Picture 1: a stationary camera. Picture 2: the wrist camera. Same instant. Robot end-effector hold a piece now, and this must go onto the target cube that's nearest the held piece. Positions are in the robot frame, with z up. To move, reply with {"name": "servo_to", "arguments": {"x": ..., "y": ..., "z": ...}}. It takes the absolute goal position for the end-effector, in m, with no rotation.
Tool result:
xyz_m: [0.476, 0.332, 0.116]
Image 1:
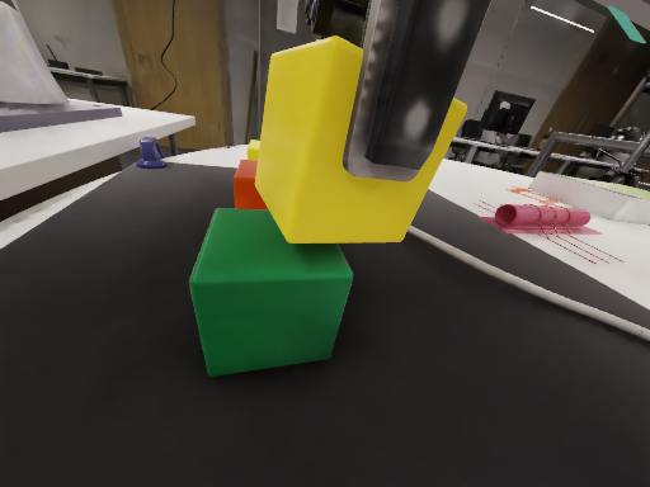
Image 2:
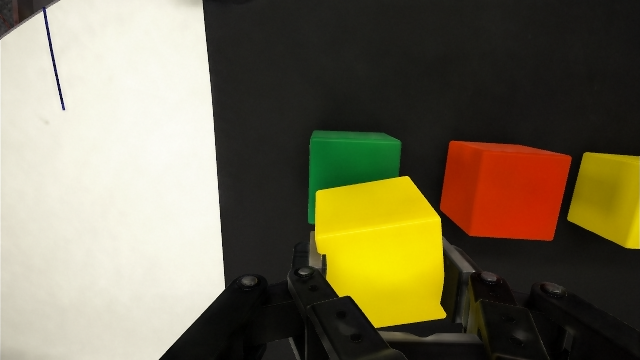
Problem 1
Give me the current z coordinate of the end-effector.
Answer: 0.116
